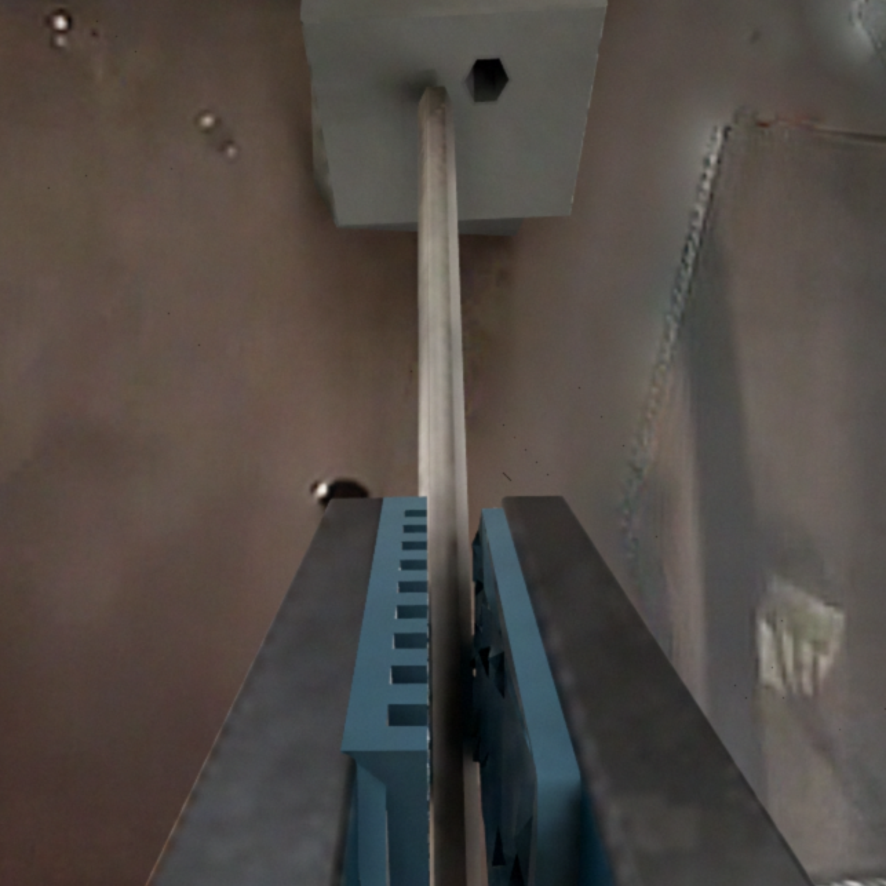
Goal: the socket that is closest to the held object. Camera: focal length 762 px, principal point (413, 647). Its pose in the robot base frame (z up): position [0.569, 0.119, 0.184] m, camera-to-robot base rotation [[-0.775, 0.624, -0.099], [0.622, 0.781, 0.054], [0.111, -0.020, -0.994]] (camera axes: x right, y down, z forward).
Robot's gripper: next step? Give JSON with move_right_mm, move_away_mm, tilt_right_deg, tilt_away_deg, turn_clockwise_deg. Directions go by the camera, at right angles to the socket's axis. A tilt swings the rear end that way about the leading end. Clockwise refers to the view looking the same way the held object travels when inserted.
{"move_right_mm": 8.2, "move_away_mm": 0.0, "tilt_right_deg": -1, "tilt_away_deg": 9, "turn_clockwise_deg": 0}

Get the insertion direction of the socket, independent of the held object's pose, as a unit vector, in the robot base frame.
[-0.62, -0.73, -0.28]

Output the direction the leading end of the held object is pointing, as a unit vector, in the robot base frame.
[-0.60, -0.67, -0.42]

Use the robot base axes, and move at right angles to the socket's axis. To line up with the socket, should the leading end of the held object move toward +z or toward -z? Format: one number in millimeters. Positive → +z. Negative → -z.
1.6

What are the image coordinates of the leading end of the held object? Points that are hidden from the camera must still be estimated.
(435, 104)

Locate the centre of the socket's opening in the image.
(486, 80)

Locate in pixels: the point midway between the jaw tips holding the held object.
(446, 613)

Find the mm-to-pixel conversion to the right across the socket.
6.3

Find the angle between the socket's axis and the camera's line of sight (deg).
36

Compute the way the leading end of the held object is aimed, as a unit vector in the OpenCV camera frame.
[0.00, -0.90, 0.45]

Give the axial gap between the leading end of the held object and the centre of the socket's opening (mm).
4.1

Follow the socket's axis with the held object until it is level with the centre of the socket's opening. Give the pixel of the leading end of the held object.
(435, 85)
